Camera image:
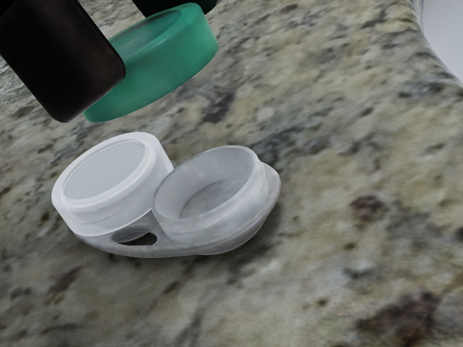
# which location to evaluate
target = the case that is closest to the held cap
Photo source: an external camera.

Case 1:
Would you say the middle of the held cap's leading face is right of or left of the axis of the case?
Right

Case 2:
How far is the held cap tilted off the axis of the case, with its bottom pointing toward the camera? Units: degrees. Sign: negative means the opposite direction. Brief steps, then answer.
If it were straight, the held cap would be seen about 68° from end-on
It's seen about 77° from end-on
Its tail end leans 77 - 68 = 9° away from the camera, so its bottom points toward the camera
Answer: +9

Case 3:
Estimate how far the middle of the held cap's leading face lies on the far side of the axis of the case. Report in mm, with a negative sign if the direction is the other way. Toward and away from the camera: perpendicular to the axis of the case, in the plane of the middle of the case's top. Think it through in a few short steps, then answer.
Bottom at (151, 81), case at (203, 181)
Gap along the axis ≈ 27.7 mm
Pushed straight on, it lands at (209, 185)
Its miss has a component of 6.4 px toward the camera
Scale that way ≈ 2.22 px/mm
Offset = 6.4 / 2.22 = 2.9 mm
Answer: -2.9
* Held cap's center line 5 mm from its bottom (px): (139, 59)
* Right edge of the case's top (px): (255, 152)
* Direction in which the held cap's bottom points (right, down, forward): [0.45, 0.76, 0.46]
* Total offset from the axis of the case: 3.0 mm
